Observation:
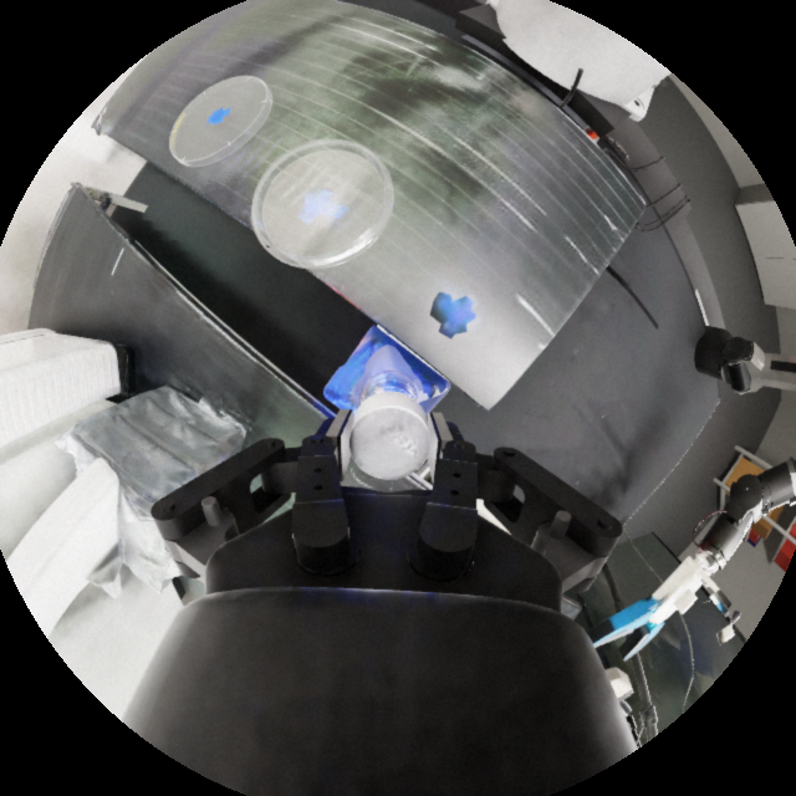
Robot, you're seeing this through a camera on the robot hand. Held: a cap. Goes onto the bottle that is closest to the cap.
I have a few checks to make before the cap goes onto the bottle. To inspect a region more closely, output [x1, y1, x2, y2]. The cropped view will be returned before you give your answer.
[320, 360, 460, 500]
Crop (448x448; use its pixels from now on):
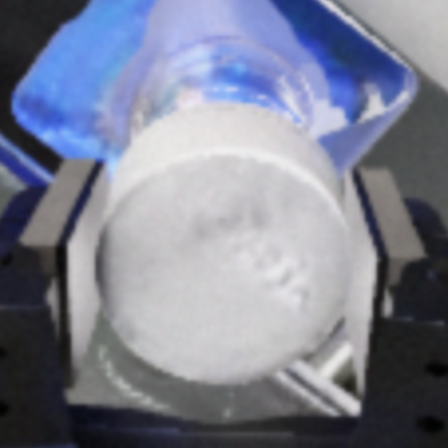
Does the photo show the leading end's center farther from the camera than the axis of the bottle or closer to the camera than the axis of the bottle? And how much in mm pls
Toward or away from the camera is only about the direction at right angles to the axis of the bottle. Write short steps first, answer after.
Leading end at (225,215), bottle at (226,171)
Gap along the axis ≈ 13.3 mm
Pushed straight on, it lands at (225,187)
Its miss has a component of 16.0 px farther from the camera
Scale that way ≈ 5.1 px/mm
Offset = 16.0 / 5.1 = 3.1 mm
Answer: 3.1 mm farther
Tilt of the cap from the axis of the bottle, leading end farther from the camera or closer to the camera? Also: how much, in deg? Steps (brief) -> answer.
Leading end at (225,215)
20 mm back along its center line: (224,266)
If it were straight, that would be at (224,264)
The difference has a component of 1.9 px farther from the camera
At about 5.95 px/mm, that's 1.9 / 5.95 = 0.3 mm
Its back end leans asin(0.3 / 20) = 1° that way, so its leading end points closer to the camera
Answer: 1° closer
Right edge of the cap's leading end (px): (343,215)
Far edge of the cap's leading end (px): (224,318)
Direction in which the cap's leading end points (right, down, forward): [-0.02, -0.30, 0.95]
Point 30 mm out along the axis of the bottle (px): (226,237)
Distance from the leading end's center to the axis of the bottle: 3.1 mm
